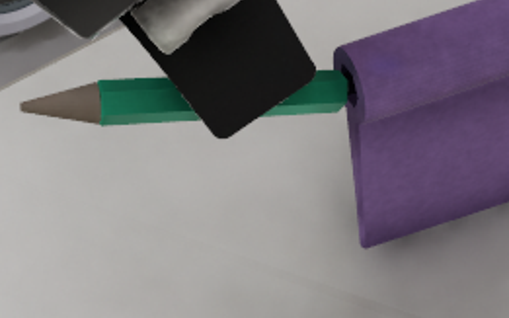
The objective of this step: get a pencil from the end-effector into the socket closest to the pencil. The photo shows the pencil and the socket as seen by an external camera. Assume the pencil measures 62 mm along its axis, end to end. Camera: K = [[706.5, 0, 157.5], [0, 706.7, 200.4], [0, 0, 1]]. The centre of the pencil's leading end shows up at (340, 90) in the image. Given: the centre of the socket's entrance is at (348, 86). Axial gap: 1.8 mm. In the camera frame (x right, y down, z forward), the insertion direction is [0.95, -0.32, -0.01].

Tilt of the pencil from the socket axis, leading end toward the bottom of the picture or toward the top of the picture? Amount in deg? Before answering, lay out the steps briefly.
Leading end at (340, 90)
50 mm back along its center line: (87, 103)
If it were straight, that would be at (99, 171)
The difference has a component of 65.3 px toward the top of the picture
At about 5.29 px/mm, that's 65.3 / 5.29 = 12.3 mm
Its rear end leans asin(12.3 / 50) = 14° that way, so its leading end points toward the bottom of the picture
Answer: Down, 14 deg
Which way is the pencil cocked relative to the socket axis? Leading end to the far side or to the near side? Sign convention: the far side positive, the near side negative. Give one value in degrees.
12
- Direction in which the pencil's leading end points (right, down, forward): [0.98, -0.08, 0.21]
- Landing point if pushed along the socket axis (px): (348, 88)
